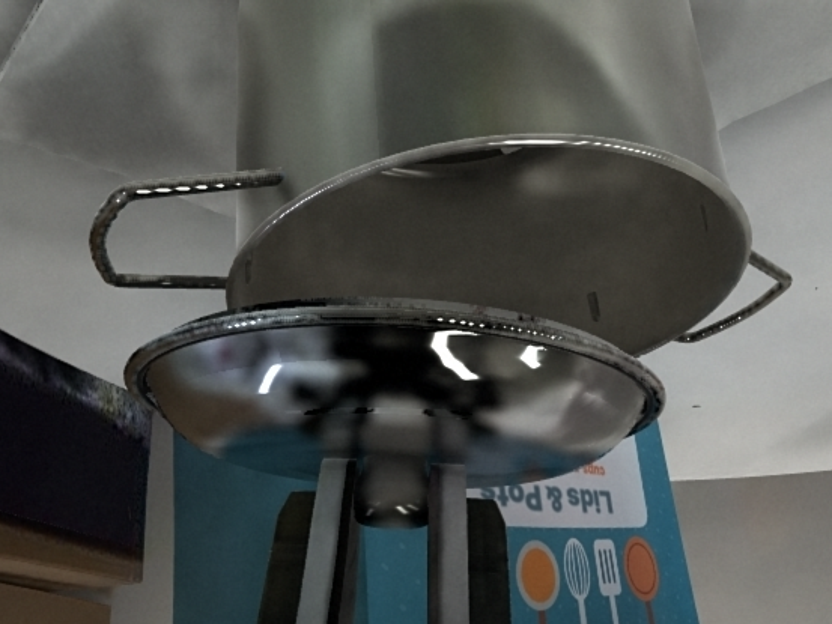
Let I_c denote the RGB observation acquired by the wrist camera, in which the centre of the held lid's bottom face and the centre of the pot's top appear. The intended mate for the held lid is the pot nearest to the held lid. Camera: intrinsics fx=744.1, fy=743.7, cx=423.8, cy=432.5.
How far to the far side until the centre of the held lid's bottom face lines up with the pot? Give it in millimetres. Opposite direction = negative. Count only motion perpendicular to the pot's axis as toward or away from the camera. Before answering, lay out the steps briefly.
Leading end at [398, 393], pot at [484, 311]
Gap along the axis ≈ 10.9 mm
Pushed straight on, it lands at [395, 341]
Its miss has a component of 22.4 px to the far side
Scale that way ≈ 2.31 px/mm
Offset = 22.4 / 2.31 = 9.7 mm
Final answer: -9.7

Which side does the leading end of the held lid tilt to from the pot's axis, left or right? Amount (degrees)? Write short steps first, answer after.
Leading end at [398, 393]
20 mm back along its center line: [393, 496]
If it were straight, that would be at [404, 494]
The difference has a component of 11.4 px left
At about 5.38 px/mm, that's 11.4 / 5.38 = 2.1 mm
Its rear end leans asin(2.1 / 20) = 6° that way, so its leading end points right
Final answer: 6 degrees right

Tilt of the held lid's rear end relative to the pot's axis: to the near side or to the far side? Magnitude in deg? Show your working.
If it were straight, the held lid would be seen about 69° from end-on
It's seen about 74° from end-on
Its rear end leans 74 - 69 = 5° to the far side, so its leading end points to the near side
Final answer: 5 degrees to the far side
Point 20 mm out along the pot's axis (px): [494, 413]
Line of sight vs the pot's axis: 63 degrees
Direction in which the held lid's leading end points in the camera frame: [0.03, -0.97, 0.23]
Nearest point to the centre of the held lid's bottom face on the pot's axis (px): [489, 366]
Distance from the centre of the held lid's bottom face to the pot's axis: 19.9 mm
